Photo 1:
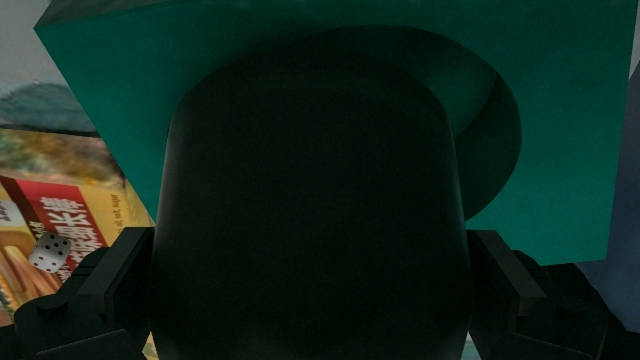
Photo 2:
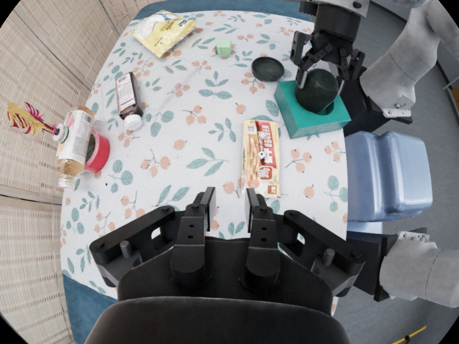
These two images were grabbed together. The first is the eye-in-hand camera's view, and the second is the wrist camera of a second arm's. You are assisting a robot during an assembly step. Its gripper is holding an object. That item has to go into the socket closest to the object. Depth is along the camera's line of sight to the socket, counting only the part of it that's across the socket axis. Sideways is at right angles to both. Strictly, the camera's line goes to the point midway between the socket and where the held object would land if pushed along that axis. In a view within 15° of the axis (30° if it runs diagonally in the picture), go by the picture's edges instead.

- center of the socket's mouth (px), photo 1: [370, 154]
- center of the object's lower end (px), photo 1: [310, 160]
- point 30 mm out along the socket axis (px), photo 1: [372, 236]
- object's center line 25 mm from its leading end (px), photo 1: [310, 236]
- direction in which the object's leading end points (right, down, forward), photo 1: [-0.01, -0.77, 0.64]
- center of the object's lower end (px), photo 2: [311, 96]
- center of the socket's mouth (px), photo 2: [317, 99]
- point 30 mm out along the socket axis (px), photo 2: [323, 91]
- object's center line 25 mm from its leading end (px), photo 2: [316, 90]
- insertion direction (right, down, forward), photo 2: [0.01, 0.21, 0.98]
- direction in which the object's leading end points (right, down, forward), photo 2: [-0.04, 0.11, 0.99]
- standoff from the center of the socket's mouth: 4.9 mm
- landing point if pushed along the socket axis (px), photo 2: [310, 97]
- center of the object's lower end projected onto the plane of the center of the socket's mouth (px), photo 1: [311, 148]
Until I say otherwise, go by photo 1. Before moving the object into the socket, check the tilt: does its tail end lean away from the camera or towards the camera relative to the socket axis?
away
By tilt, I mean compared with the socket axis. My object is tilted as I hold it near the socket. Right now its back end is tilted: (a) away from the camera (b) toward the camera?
a
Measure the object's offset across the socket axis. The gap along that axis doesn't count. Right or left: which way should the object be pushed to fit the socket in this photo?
It should be pushed to the right.
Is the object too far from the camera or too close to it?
Too close to the camera, by 1.6 mm.
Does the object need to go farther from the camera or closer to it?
Farther from the camera, by 1.6 mm.
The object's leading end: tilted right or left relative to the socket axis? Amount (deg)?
3 deg left
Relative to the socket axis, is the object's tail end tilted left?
no
